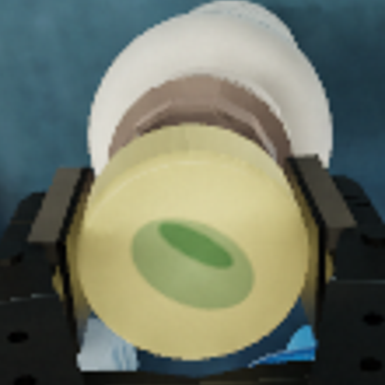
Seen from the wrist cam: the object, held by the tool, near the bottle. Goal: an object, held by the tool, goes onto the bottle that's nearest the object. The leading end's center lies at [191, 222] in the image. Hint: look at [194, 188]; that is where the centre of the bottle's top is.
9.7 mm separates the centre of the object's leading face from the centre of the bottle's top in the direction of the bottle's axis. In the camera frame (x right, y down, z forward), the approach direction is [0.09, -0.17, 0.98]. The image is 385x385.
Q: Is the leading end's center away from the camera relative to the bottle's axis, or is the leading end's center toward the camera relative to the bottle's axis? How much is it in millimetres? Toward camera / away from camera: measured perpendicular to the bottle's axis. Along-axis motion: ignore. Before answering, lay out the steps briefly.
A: Leading end at [191, 222], bottle at [194, 188]
Gap along the axis ≈ 9.7 mm
Pushed straight on, it lands at [195, 207]
Its miss has a component of 18.9 px away from the camera
Scale that way ≈ 4.71 px/mm
Offset = 18.9 / 4.71 = 4.0 mm
Answer: away, 4.0 mm
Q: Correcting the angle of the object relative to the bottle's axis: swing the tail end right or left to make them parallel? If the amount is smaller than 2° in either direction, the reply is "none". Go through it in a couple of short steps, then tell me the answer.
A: Leading end at [191, 222]
10 mm back along its center line: [192, 245]
If it were straight, that would be at [186, 239]
The difference has a component of 7.4 px right
At about 5.58 px/mm, that's 7.4 / 5.58 = 1.3 mm
Its tail end leans asin(1.3 / 10) = 7° that way, so its leading end points left
Answer: left
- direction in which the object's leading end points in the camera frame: [-0.02, -0.27, 0.96]
